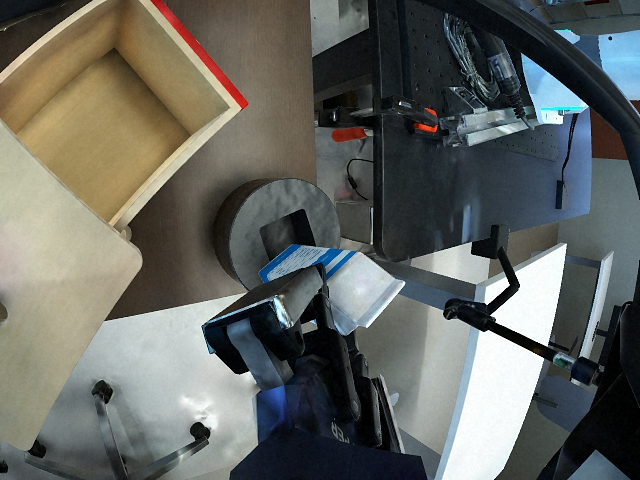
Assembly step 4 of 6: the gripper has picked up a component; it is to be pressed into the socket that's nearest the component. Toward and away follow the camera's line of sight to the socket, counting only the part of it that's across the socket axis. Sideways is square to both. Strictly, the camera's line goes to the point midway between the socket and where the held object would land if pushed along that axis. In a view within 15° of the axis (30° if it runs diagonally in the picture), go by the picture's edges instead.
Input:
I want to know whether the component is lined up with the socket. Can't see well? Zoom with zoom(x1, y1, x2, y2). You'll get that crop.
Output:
zoom(200, 130, 440, 370)
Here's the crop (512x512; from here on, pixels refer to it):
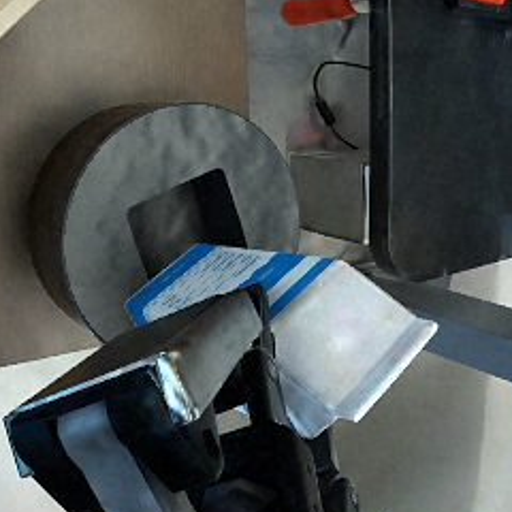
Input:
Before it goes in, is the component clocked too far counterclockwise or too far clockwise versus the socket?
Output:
counterclockwise
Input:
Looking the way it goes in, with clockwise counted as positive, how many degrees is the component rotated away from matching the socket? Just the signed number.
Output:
-10
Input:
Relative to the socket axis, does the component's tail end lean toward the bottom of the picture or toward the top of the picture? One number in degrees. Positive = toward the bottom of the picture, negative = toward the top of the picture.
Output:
-6
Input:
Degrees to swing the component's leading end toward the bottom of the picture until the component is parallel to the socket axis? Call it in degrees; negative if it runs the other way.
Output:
-6
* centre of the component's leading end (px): (185, 312)
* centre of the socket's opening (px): (192, 239)
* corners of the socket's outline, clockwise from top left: (123, 210), (223, 164), (253, 264), (161, 314)
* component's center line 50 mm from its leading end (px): (266, 334)
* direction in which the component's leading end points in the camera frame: [-0.60, -0.05, 0.80]
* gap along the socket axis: 4.2 mm
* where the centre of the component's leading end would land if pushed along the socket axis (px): (180, 309)
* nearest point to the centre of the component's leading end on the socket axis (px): (197, 240)
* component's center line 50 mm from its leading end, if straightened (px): (259, 350)
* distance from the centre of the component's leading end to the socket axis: 27.1 mm
